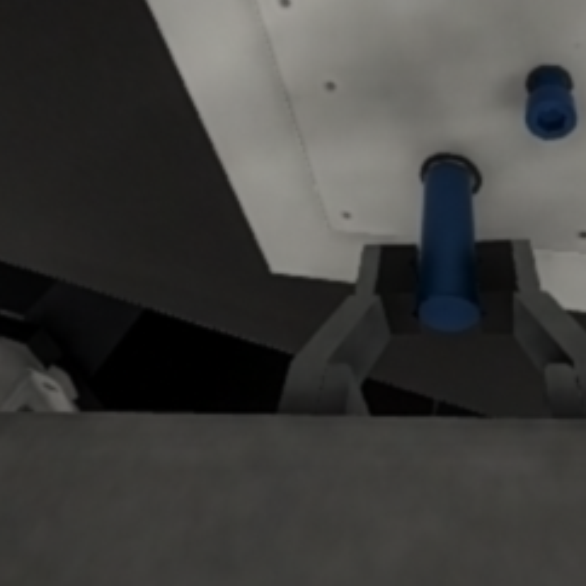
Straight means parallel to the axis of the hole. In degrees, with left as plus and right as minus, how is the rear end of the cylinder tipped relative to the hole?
-9°
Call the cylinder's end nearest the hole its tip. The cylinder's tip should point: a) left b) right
b
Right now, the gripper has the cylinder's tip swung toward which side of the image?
Left
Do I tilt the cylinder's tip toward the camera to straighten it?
Yes.
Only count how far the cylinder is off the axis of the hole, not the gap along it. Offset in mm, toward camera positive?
3.0 mm
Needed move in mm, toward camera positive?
-3.0 mm
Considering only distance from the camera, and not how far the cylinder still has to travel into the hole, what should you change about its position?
Move it farther from the camera
